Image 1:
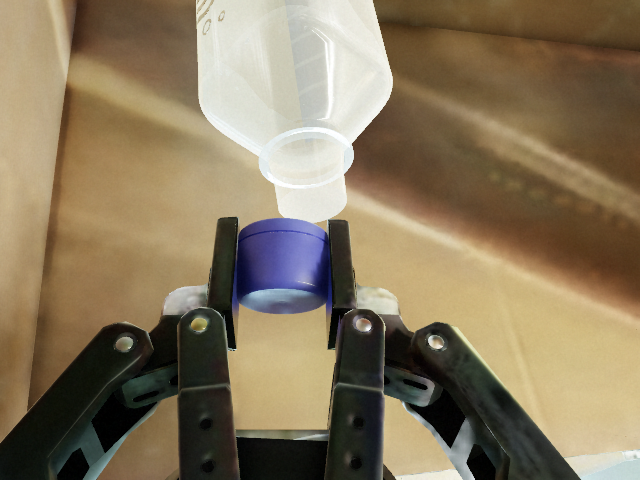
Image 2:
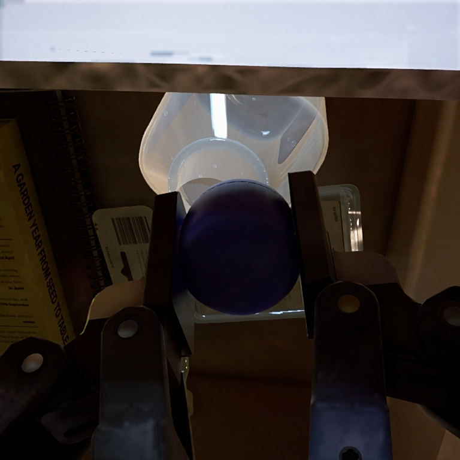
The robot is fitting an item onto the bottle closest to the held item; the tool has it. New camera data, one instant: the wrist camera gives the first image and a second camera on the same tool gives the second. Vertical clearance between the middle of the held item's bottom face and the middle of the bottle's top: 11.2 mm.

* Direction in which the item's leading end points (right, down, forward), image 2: [0.04, -0.40, 0.92]

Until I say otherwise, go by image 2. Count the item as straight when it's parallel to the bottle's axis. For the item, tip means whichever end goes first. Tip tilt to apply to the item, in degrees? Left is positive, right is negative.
-4°
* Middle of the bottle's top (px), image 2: (208, 213)

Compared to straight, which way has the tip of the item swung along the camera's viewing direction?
Away from the camera

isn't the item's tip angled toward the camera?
no
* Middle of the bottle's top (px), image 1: (312, 205)
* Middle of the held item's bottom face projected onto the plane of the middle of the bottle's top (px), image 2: (245, 209)
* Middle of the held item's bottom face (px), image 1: (283, 237)

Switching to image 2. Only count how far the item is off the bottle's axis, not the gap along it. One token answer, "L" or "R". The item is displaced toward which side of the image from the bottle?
R

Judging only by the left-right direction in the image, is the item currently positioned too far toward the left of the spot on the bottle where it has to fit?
No
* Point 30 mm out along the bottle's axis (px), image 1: (324, 286)
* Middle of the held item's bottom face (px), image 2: (240, 228)
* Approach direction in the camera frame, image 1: [-0.13, -0.87, 0.48]

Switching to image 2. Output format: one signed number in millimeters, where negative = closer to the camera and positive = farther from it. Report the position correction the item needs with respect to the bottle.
4.7

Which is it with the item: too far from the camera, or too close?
Too close to the camera, 4.7 mm.
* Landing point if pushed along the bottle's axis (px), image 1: (280, 207)

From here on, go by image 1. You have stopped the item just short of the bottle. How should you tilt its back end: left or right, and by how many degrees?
Right, 7°

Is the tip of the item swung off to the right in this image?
Yes.

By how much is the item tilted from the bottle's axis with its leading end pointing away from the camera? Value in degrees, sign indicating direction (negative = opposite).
-5
